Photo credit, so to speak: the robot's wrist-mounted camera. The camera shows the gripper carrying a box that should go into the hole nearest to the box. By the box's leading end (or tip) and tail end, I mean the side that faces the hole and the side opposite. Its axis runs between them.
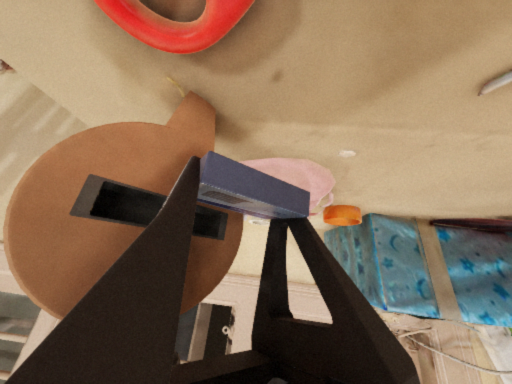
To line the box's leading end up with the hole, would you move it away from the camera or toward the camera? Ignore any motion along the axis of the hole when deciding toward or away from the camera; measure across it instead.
toward

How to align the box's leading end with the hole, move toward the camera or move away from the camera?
toward
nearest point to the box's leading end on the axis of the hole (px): [176, 212]
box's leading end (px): [229, 199]
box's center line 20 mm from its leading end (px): [246, 192]

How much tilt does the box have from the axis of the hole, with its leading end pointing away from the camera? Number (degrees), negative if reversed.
+12

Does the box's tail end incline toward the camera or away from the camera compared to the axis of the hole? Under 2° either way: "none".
toward
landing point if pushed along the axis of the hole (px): [223, 200]
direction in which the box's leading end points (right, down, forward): [-0.53, 0.18, 0.83]
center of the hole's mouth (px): [171, 214]
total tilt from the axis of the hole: 12°
